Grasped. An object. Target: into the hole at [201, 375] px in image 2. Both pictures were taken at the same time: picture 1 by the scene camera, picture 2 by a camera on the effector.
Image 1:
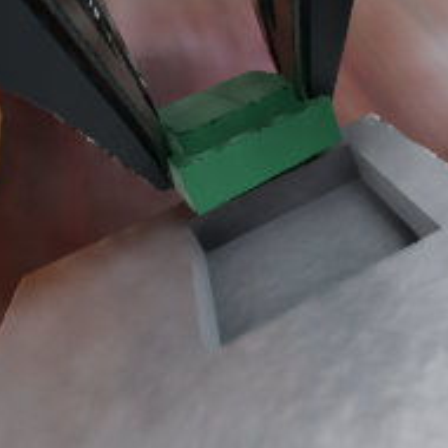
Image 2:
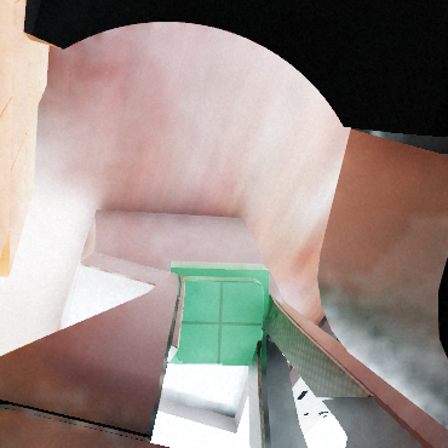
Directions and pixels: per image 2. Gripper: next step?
Swing the object's tail end 4.0° left, pivoting on its leading end. Roll it 13.1° clockwise, as seen from its tail end. Move the object 5.6 mm left and 26.2 mm farther from the camera. Then slide it straight in.
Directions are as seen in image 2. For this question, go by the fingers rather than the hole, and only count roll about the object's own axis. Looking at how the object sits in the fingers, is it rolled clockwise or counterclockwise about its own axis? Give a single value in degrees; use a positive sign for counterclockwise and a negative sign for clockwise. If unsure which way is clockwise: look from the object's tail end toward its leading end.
12.4
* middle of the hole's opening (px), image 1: (293, 224)
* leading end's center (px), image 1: (245, 156)
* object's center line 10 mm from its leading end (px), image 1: (229, 114)
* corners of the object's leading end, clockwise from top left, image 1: (160, 170), (277, 115), (343, 139), (198, 216)
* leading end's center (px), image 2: (215, 307)
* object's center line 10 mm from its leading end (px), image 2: (218, 318)
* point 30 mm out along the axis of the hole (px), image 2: (201, 434)
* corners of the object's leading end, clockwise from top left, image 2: (171, 261), (262, 263), (258, 353), (168, 350)
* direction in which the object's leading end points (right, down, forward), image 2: [-0.01, -0.06, 1.00]
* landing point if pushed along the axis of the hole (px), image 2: (215, 303)
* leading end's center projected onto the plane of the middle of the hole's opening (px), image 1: (251, 169)
